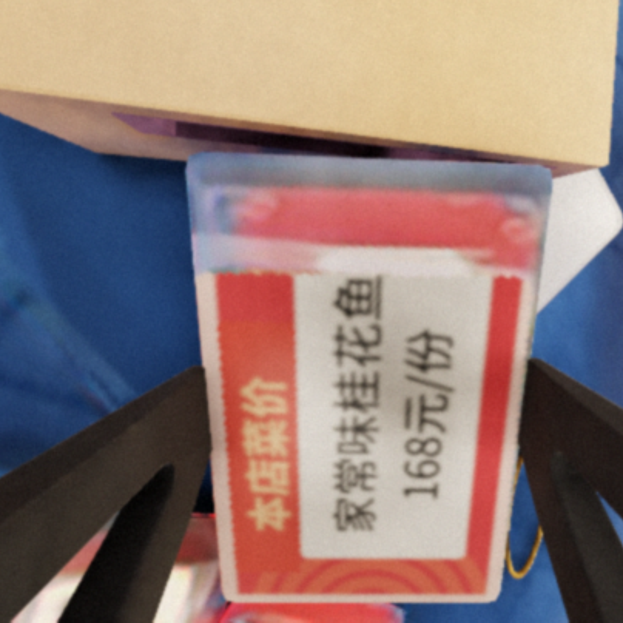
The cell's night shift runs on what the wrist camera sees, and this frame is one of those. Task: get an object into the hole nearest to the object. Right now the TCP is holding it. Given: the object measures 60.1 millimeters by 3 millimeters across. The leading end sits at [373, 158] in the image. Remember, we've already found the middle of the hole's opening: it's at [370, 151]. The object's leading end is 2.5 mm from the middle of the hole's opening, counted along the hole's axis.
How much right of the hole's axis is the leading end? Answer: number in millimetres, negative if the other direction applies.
0
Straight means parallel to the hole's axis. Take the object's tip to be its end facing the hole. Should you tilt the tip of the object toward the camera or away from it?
away
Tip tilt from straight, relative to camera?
9° toward the camera.
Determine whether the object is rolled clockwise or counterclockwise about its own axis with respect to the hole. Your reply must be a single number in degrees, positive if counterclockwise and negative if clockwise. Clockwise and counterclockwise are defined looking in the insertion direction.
14
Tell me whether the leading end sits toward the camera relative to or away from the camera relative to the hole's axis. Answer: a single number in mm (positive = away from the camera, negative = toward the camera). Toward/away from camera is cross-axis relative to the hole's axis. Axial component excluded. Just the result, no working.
-5
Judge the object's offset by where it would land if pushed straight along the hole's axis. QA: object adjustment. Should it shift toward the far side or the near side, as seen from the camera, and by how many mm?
Far side, 5 mm
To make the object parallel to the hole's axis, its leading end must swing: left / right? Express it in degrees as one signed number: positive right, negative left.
1
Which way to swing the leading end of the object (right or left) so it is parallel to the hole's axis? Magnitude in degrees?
Right, 1°
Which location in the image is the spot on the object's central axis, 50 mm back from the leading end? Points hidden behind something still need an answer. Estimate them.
[366, 423]
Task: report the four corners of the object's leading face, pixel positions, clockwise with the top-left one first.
[187, 150], [551, 164], [542, 166], [198, 152]
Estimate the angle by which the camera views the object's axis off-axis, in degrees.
85°
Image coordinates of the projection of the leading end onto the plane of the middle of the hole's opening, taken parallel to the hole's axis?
[373, 143]
